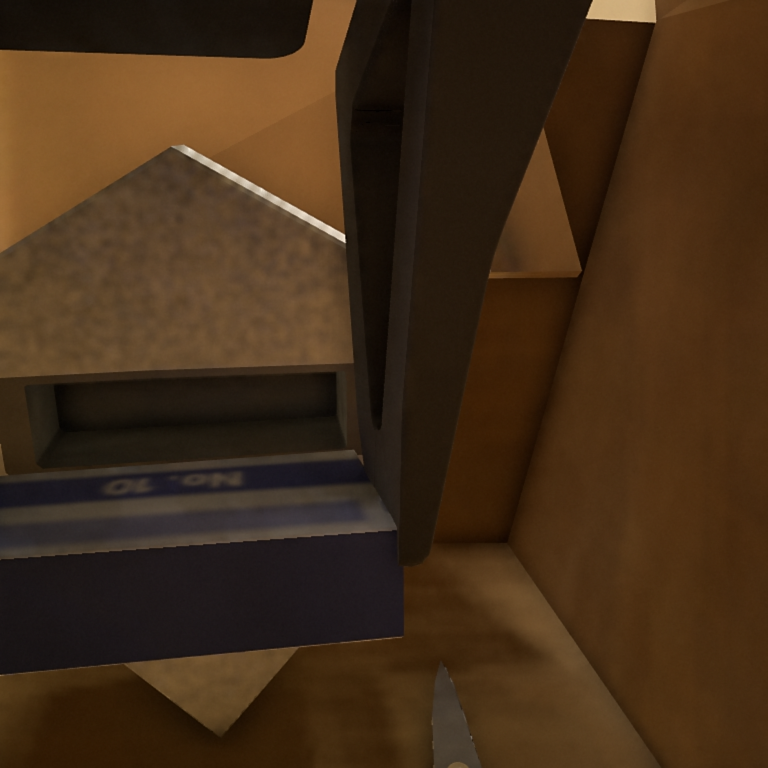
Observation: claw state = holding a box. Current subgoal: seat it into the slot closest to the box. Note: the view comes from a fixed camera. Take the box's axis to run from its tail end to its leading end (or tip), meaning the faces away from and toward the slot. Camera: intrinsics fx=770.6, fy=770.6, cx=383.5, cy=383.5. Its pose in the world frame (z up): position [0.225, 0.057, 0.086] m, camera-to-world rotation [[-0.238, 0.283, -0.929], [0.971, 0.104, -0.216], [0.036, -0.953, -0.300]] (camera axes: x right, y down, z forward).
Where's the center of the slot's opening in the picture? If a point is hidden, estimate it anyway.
(193, 418)
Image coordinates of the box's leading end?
(178, 506)
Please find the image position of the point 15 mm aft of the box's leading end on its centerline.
(165, 555)
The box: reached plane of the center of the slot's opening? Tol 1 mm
No
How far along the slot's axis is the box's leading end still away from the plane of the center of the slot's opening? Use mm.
26.3 mm
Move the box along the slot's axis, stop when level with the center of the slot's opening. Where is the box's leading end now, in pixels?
(191, 435)
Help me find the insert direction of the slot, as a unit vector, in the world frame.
[-0.92, -0.39, 0.00]
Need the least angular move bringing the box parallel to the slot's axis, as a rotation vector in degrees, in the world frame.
[-2, 4, 1]
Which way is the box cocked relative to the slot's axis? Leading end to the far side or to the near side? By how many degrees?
4 deg to the far side
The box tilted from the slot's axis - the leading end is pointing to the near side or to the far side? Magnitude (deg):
4 deg to the far side
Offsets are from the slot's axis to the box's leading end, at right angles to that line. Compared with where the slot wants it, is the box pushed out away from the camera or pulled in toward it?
Pushed out
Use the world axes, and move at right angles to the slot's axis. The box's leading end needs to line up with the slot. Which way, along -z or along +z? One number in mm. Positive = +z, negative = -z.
3.2
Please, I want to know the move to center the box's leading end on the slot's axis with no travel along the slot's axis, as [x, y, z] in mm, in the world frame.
[-0.2, 0.4, 3.2]
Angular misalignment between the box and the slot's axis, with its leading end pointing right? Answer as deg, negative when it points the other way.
1
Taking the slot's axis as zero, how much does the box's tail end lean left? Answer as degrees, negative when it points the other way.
1
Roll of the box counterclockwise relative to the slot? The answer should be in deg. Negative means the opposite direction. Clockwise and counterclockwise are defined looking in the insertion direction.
0
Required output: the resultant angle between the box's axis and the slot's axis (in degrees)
5
